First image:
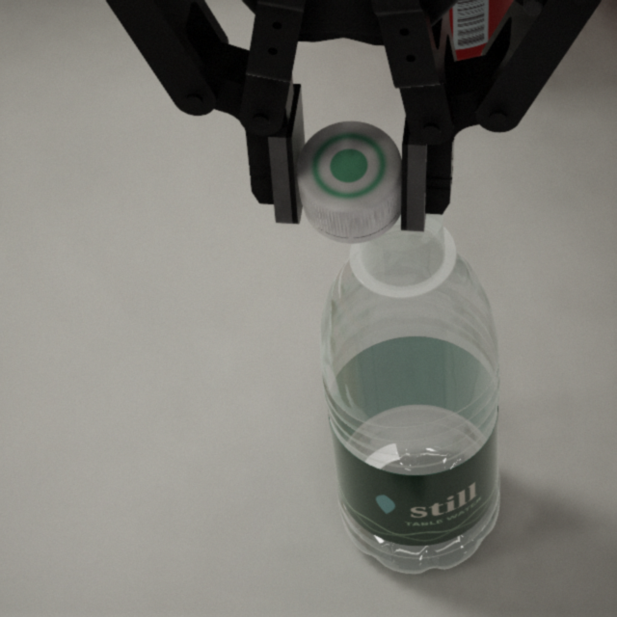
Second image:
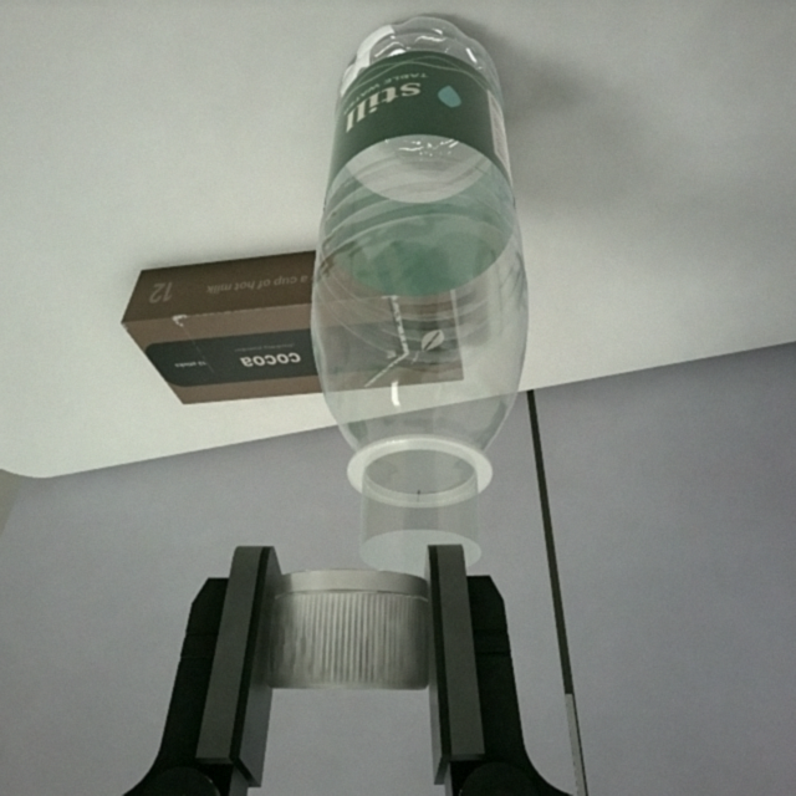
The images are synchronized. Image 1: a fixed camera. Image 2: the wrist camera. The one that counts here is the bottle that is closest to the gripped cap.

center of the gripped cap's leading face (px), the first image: x=353, y=198
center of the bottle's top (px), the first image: x=400, y=216
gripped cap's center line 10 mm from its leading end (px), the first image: x=351, y=181
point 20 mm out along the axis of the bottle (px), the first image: x=397, y=173
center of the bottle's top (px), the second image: x=420, y=554
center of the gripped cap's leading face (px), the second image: x=352, y=581
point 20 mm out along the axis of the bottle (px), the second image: x=420, y=656
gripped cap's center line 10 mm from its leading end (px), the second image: x=350, y=634
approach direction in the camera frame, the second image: [0.01, -0.82, 0.58]
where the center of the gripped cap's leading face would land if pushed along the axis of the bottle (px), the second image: x=354, y=551
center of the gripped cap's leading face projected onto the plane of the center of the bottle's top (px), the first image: x=354, y=211
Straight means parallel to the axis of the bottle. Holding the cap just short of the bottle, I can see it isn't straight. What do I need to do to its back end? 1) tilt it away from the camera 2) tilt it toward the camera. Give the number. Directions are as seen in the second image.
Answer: 2
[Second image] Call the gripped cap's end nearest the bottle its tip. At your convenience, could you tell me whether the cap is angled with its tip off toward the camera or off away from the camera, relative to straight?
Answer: Toward
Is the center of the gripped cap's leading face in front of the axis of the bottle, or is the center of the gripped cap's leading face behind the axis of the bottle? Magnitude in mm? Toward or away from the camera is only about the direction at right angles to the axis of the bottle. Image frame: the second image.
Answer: 1.1 mm in front
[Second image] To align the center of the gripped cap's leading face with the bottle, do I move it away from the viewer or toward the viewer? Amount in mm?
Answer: 1.1 mm away
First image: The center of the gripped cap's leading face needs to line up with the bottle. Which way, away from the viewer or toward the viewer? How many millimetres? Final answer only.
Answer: 3.2 mm toward
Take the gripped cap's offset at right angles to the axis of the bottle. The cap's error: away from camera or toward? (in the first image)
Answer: Away from the camera.
